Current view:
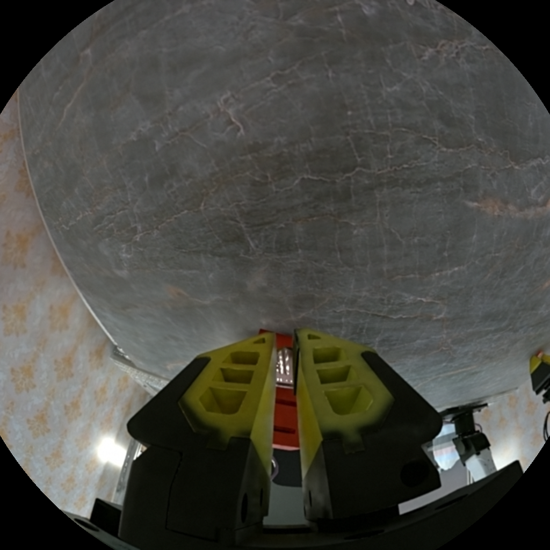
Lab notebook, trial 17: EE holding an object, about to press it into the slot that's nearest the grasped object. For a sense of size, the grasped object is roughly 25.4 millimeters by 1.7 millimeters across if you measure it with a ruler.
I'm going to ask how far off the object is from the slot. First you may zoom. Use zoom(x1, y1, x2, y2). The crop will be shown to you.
zoom(210, 300, 370, 460)
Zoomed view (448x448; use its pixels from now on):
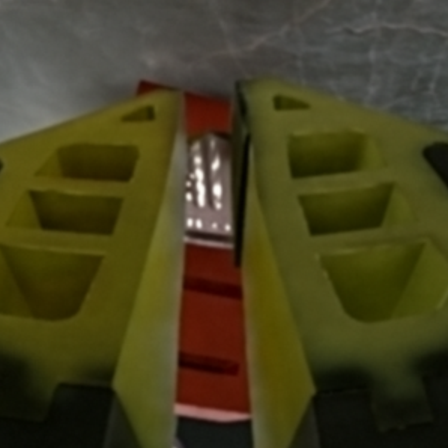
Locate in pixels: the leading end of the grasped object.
(215, 242)
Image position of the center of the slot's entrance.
(198, 284)
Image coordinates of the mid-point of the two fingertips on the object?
(209, 107)
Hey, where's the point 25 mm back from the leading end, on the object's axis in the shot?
(213, 199)
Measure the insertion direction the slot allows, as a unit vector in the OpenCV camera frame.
[-0.21, 0.72, 0.67]
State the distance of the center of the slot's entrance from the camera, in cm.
16.7 cm
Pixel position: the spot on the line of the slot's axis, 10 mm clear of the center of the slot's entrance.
(207, 275)
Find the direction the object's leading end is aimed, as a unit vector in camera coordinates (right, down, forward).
[0.06, 0.76, 0.65]
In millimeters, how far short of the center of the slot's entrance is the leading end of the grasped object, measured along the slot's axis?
25 mm
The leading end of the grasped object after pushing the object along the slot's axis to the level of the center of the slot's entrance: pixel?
(191, 270)
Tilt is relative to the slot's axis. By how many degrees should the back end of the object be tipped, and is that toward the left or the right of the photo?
15°, toward the right.
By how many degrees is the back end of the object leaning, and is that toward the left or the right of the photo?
15°, toward the left.
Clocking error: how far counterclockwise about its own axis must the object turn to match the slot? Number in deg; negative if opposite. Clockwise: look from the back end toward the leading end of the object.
1
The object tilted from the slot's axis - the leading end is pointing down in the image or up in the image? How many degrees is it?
2 deg down
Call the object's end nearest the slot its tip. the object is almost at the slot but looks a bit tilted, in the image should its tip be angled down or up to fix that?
its tip should be angled up.
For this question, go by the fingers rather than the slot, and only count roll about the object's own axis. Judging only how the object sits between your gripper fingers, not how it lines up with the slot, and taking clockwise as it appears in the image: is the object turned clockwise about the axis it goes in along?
Yes
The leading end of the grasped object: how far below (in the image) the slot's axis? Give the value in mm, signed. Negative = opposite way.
-4
